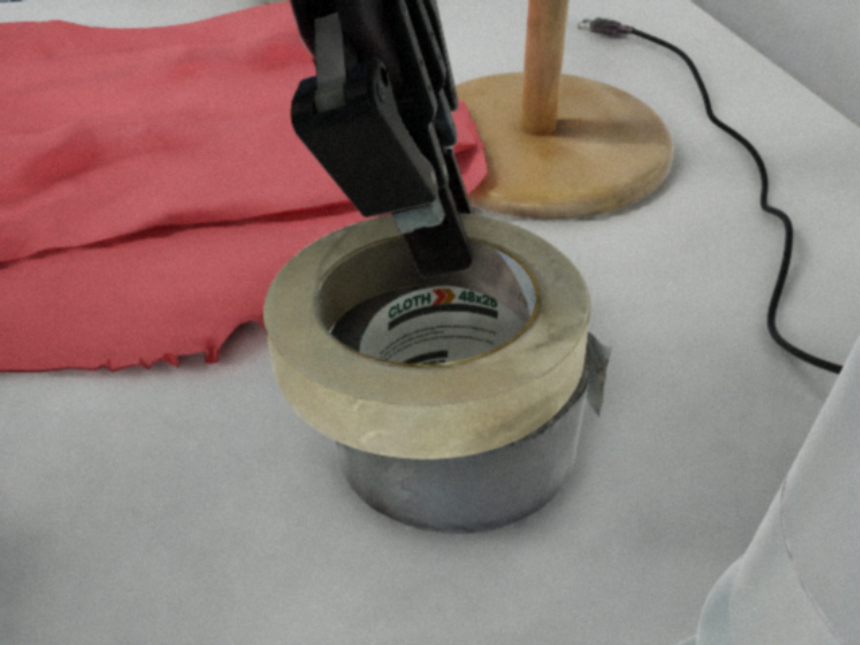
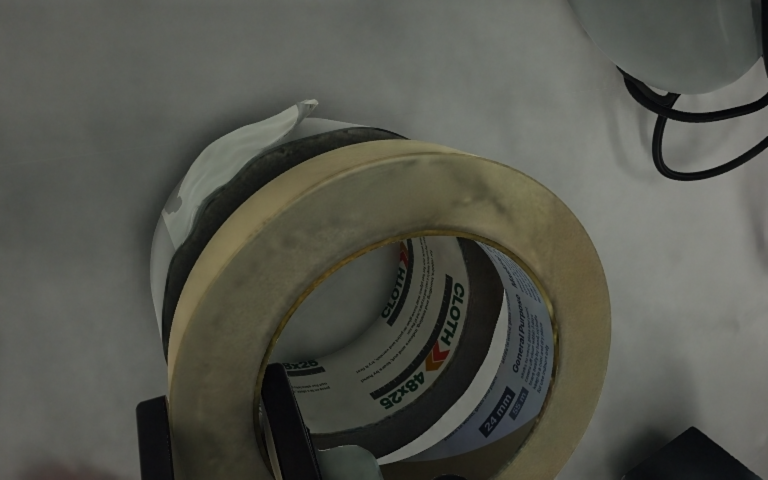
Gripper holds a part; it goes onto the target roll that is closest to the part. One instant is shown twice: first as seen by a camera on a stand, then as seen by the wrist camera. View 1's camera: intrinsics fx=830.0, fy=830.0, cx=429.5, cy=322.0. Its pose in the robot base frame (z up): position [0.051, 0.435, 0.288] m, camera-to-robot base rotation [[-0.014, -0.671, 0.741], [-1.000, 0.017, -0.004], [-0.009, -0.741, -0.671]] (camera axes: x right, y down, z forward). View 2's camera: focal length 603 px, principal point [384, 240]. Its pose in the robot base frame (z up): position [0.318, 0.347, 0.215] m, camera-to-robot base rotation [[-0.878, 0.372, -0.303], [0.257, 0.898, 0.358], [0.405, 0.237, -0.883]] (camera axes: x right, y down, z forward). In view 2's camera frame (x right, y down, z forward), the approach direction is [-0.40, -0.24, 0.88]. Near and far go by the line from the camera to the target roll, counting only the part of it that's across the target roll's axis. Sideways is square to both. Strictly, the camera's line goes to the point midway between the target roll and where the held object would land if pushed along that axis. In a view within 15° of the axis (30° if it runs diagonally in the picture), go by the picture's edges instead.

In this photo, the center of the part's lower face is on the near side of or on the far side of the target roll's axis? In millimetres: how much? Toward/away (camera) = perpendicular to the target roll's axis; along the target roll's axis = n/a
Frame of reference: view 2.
Far side, 12.0 mm
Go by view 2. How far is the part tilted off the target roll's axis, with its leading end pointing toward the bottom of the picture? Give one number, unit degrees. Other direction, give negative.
-4
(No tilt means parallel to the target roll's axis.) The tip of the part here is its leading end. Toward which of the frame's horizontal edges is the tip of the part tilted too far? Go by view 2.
Toward the top edge
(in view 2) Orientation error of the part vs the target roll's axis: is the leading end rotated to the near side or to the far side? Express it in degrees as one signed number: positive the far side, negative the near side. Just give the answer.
1
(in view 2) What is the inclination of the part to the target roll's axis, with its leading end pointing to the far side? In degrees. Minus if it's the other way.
1
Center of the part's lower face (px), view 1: [428, 345]
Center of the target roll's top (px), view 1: [456, 346]
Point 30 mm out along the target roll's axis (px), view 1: [457, 287]
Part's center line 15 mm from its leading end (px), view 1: [427, 314]
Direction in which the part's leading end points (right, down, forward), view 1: [0.02, 0.78, 0.62]
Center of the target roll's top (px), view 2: [353, 312]
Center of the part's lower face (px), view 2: [386, 345]
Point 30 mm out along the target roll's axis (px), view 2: [398, 355]
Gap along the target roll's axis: 5.5 mm
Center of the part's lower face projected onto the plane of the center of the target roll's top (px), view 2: [378, 338]
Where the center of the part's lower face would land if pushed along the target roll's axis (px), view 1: [428, 355]
